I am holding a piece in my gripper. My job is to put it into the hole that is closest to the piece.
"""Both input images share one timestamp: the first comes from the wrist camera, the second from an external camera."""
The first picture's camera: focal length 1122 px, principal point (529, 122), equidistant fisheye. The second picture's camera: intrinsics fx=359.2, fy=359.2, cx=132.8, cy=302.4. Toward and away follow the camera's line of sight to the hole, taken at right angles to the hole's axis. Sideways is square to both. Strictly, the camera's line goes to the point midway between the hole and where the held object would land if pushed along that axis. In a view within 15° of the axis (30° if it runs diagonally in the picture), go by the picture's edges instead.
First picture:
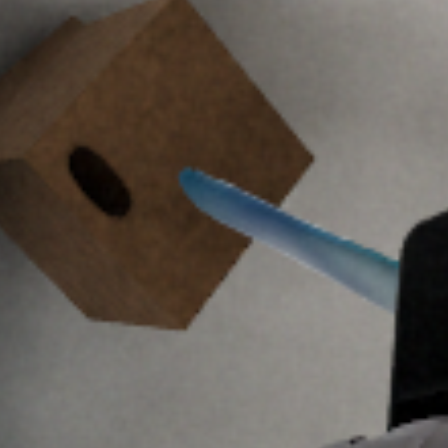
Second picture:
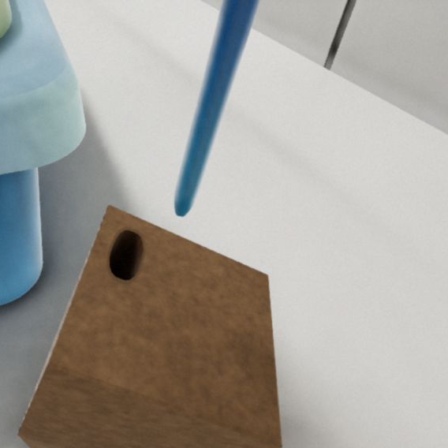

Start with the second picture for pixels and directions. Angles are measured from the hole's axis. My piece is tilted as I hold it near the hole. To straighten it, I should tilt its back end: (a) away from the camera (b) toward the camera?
a

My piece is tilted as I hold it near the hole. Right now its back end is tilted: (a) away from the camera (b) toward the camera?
b

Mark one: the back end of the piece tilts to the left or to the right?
left

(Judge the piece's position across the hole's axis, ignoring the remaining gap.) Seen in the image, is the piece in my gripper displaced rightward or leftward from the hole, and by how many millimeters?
Rightward, 4.9 mm

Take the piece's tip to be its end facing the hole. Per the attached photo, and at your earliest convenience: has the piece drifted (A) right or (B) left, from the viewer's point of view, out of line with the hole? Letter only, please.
A

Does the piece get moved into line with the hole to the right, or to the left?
left

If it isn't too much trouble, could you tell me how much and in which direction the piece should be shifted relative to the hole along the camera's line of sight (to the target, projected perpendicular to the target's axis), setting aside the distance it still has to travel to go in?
5.2 mm away from the camera

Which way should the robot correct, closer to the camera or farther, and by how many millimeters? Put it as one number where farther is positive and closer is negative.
+5.2 mm

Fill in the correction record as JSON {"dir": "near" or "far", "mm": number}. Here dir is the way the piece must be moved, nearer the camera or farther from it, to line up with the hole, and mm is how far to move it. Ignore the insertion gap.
{"dir": "far", "mm": 5.2}
